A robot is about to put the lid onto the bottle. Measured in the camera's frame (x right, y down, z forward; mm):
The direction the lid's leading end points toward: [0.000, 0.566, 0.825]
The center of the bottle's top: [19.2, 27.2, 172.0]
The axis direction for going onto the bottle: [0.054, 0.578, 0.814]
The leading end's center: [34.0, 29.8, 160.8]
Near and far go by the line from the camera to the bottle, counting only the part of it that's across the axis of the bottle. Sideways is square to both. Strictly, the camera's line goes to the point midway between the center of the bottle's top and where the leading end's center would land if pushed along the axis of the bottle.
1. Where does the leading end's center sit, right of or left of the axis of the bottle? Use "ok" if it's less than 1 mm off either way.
right
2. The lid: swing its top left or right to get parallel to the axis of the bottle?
left
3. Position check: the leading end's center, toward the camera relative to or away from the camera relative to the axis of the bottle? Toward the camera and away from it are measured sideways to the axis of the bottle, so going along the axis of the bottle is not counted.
toward
